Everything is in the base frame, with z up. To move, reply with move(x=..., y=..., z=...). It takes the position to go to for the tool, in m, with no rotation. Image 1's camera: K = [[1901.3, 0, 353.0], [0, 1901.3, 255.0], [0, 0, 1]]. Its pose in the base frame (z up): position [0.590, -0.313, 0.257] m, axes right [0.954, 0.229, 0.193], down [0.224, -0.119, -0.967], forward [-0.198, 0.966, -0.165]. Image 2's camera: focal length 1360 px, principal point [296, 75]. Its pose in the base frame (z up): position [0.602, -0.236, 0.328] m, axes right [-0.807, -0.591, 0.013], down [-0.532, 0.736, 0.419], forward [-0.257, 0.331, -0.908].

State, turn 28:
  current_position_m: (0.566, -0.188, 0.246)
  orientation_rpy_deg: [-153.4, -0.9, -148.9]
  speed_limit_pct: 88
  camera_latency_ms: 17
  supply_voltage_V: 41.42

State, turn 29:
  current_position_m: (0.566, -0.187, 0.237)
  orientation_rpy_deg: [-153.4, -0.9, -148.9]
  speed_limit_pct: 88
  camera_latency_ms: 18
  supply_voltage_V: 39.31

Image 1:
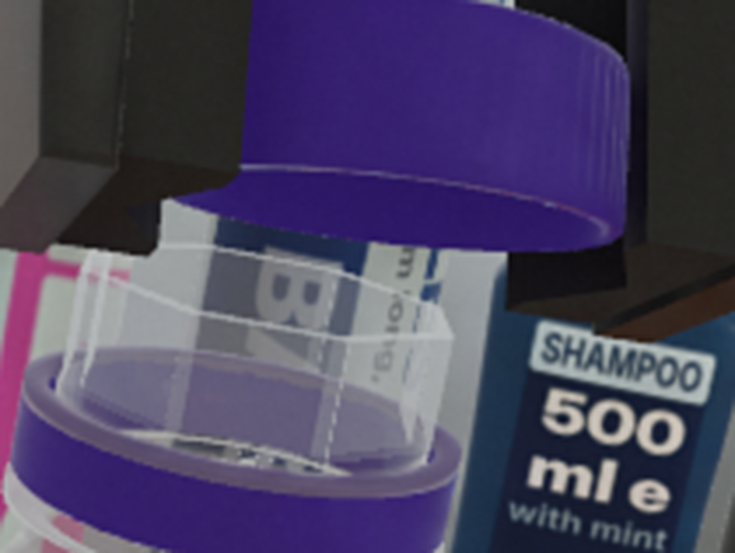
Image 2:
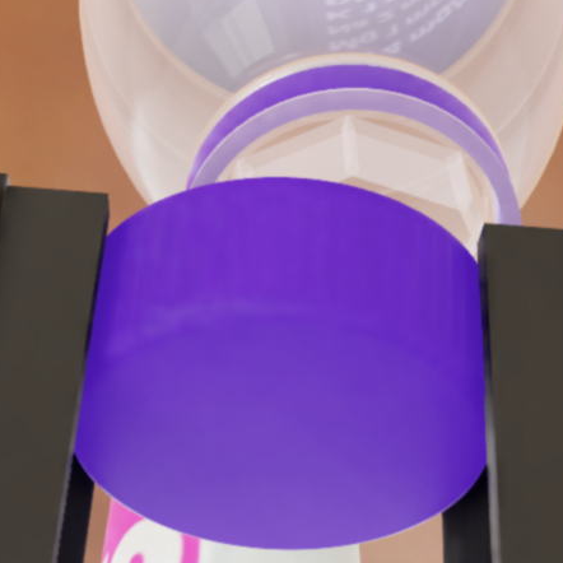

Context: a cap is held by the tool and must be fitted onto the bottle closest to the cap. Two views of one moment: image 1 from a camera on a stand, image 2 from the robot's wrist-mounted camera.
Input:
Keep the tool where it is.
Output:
move(x=0.566, y=-0.187, z=0.237)
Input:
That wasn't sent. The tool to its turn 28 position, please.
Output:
move(x=0.566, y=-0.188, z=0.246)
